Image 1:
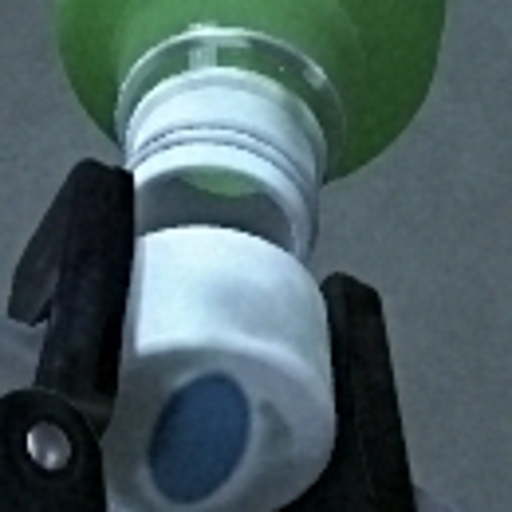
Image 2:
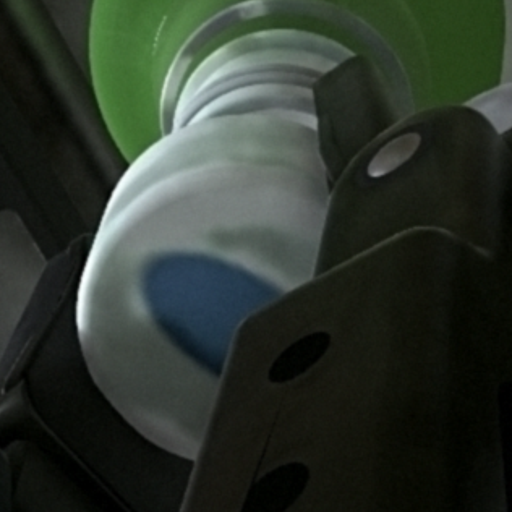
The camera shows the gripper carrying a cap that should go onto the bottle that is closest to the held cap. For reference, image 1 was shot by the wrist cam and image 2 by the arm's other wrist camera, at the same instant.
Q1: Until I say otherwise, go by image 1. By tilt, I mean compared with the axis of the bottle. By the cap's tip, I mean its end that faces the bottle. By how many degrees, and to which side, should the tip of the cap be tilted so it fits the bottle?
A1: 6° to the right
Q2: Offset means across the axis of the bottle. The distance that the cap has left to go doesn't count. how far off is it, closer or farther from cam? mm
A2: closer, 2.4 mm
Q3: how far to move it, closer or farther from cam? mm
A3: farther, 2.4 mm
